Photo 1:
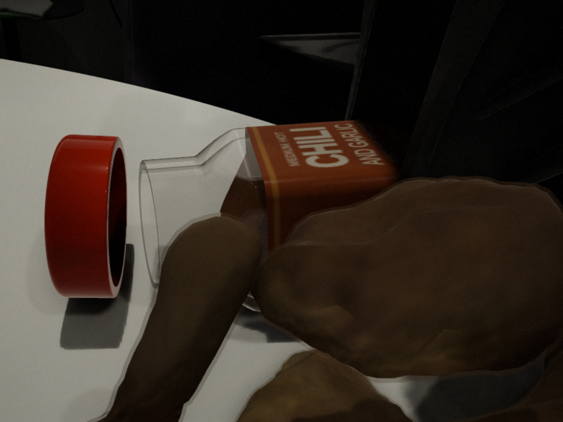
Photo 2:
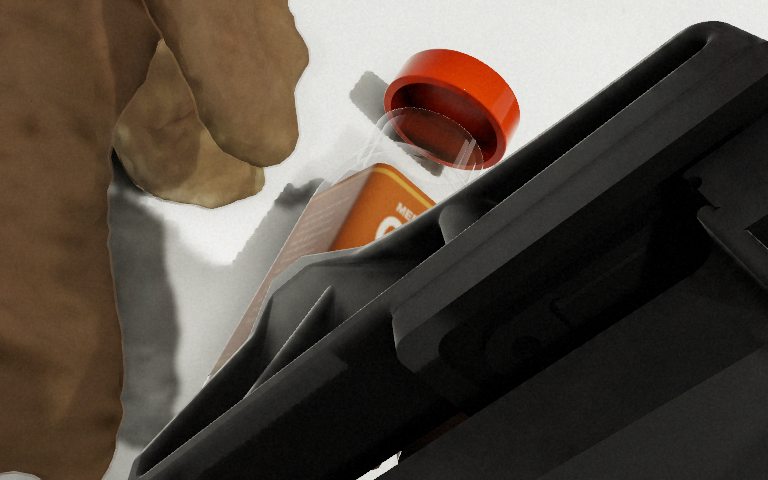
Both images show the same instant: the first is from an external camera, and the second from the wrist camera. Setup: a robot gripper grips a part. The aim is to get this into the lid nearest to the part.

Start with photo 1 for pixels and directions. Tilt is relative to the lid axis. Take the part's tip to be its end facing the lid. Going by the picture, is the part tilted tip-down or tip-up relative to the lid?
tip-down
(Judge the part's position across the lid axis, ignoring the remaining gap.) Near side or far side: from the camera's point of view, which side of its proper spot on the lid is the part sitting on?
Far side
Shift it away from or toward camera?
Toward
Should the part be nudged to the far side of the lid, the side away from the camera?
No
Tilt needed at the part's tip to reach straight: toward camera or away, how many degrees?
Toward, 3°
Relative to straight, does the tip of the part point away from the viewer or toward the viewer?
away
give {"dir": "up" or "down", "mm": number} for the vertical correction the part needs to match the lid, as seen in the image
{"dir": "up", "mm": 2.5}
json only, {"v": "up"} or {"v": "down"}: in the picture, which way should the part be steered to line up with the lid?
{"v": "up"}
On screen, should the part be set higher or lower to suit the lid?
higher
